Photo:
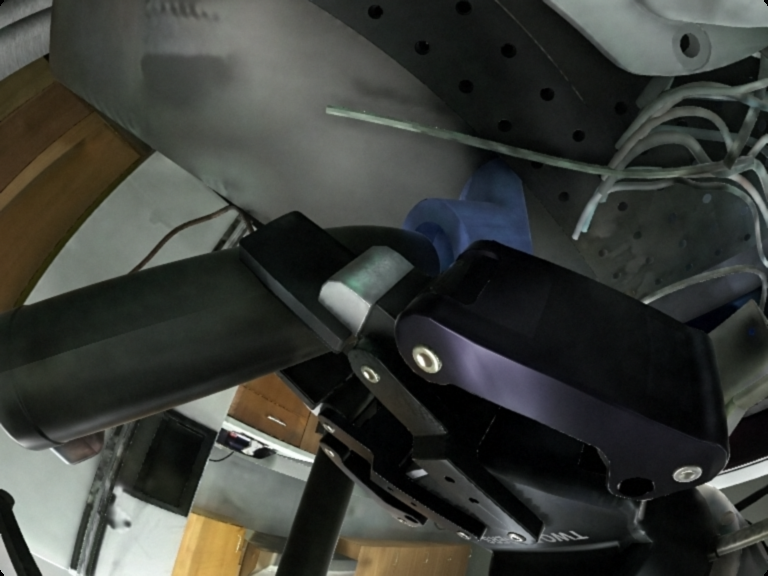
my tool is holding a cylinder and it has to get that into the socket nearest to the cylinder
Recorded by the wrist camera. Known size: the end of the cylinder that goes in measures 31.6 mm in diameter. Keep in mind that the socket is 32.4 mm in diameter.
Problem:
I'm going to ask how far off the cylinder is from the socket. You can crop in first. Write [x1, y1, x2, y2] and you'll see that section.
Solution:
[70, 126, 520, 576]
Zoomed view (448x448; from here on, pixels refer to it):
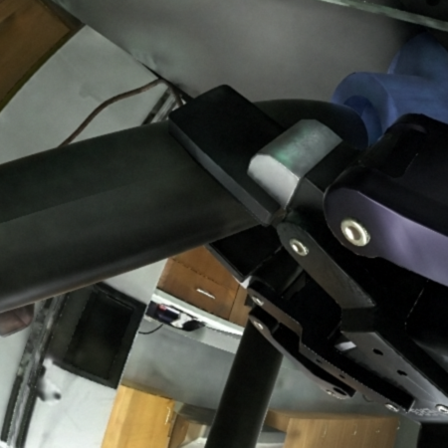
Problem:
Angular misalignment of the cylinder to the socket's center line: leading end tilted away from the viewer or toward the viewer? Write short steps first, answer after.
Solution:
If it were straight, the cylinder would be seen about 57° from end-on
It's seen about 50° from end-on
Its back end leans 57 - 50 = 7° toward the viewer, so its leading end points away from the viewer
=> away
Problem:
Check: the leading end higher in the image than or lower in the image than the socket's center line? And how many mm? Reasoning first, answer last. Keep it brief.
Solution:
Leading end at (348, 135), socket at (356, 135)
Gap along the axis ≈ 3.8 mm
Pushed straight in, it lands at (356, 135)
Its miss has a component of 0.3 px toward the top of the picture
Scale that way ≈ 2.49 px/mm
Offset = 0.3 / 2.49 = 0.1 mm
=> higher, 0.1 mm
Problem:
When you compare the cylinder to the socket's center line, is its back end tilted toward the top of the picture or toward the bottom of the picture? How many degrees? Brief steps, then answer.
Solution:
Leading end at (348, 135)
50 mm back along its center line: (231, 169)
If it were straight, that would be at (221, 145)
The difference has a component of 24.1 px toward the bottom of the picture
At about 3.08 px/mm, that's 24.1 / 3.08 = 7.8 mm
Its back end leans asin(7.8 / 50) = 9° that way, so its leading end points toward the top of the picture
=> down, 9 degrees
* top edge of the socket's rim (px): (354, 95)
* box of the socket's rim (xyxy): [336, 95, 382, 175]
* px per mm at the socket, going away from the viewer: 1.4
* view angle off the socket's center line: 55 degrees
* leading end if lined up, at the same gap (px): (349, 136)
